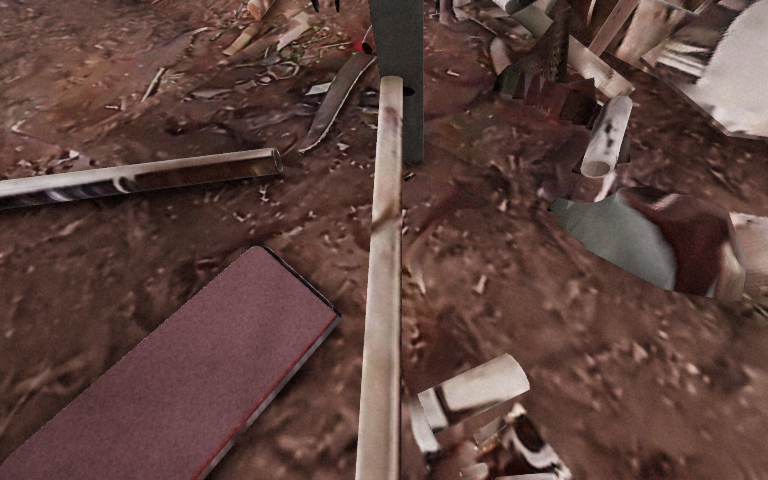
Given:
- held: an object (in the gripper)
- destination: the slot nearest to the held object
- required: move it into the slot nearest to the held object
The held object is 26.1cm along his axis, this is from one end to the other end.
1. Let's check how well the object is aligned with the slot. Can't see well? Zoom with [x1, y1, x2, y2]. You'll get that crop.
[320, 40, 420, 140]
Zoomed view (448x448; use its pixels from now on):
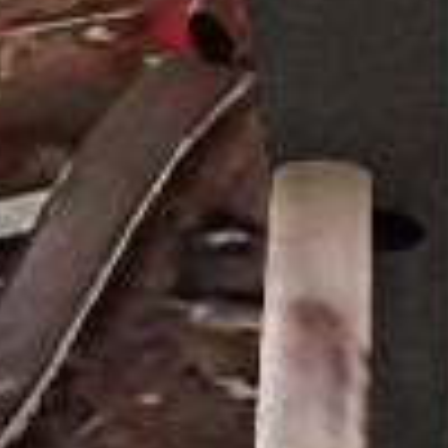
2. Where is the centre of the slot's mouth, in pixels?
[371, 230]
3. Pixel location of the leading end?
[321, 174]
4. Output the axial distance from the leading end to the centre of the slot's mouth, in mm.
1.1 mm
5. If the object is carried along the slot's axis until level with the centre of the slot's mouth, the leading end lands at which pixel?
[321, 169]
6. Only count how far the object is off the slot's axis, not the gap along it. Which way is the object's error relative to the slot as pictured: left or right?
Left
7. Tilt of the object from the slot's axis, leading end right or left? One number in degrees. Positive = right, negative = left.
0
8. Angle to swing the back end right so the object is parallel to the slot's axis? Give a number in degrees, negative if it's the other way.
0
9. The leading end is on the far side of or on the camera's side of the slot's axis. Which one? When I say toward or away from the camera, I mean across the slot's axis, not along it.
camera's side
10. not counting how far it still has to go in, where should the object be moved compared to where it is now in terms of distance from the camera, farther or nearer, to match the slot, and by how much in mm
farther, 9.3 mm
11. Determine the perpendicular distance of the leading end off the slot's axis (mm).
11.9 mm
